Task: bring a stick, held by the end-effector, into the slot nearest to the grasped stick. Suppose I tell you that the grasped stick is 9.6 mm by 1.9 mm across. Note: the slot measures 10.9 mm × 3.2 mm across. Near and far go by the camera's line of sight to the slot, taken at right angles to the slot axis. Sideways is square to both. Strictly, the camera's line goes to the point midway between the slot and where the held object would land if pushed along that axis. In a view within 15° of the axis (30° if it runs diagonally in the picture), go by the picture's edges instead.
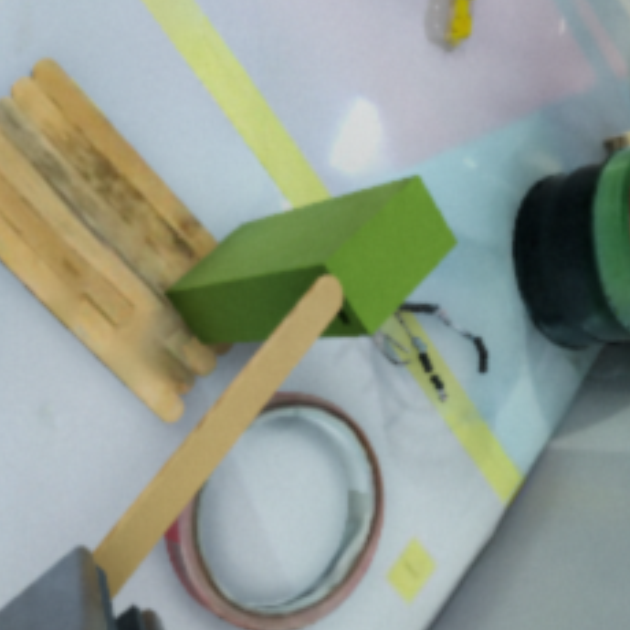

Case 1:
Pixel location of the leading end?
[337, 284]

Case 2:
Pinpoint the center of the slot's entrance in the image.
[337, 307]

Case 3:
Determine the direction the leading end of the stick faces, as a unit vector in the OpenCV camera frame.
[0.51, -0.67, 0.54]

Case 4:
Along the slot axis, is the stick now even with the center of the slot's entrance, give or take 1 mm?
yes

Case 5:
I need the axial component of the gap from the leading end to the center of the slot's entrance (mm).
0.7

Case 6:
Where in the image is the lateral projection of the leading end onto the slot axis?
[335, 309]

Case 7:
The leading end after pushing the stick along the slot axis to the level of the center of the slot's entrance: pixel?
[339, 282]

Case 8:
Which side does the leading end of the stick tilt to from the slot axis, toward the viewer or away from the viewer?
away

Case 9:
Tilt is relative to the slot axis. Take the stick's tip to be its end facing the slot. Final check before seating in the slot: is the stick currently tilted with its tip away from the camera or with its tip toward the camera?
It is tilted with its tip 5° away from the camera.

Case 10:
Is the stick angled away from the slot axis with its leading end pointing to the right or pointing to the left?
left

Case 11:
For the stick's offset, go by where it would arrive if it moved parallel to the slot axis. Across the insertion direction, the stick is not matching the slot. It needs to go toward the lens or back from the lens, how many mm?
Back from the lens, 8.8 mm.

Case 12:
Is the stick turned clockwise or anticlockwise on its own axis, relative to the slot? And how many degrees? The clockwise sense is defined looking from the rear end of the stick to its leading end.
Can't tell exactly from this view: probably between 30° clockwise and 1° anticlockwise. I'd look again from closer, or from another side.
